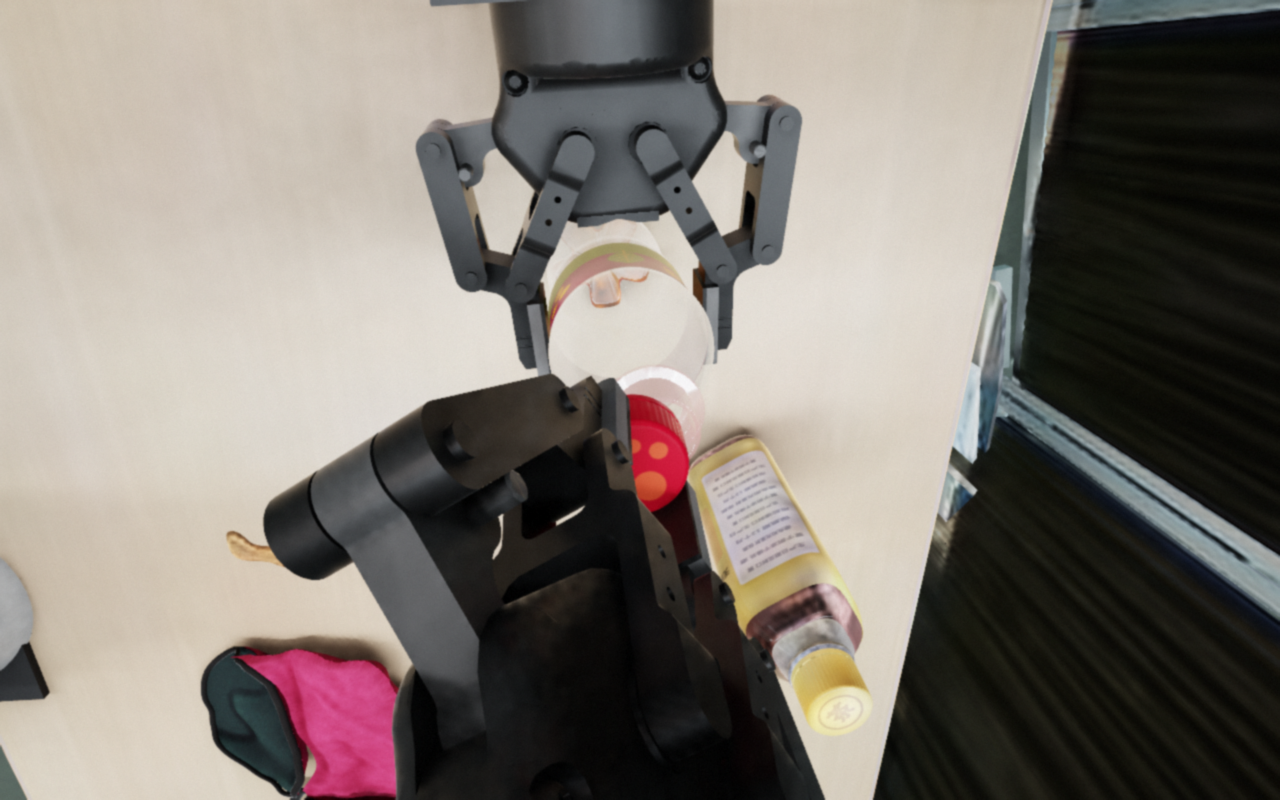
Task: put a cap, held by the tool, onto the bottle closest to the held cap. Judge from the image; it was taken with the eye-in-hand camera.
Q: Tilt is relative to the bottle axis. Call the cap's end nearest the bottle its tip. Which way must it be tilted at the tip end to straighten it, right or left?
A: left
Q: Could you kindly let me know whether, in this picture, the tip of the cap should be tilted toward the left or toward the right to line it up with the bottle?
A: The tip should be tilted toward the left.
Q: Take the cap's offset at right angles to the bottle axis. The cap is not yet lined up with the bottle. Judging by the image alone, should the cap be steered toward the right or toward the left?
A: Toward the right
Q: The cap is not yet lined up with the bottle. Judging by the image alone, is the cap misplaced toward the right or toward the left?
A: Toward the left
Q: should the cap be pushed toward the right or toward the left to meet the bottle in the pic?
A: toward the right
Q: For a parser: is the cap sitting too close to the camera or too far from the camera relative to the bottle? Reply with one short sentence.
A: It is too close to the camera.
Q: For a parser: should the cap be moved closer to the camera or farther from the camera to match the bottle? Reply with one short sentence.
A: It should be moved farther from the camera.
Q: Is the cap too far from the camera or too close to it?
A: Too close to the camera, by 4.7 mm.
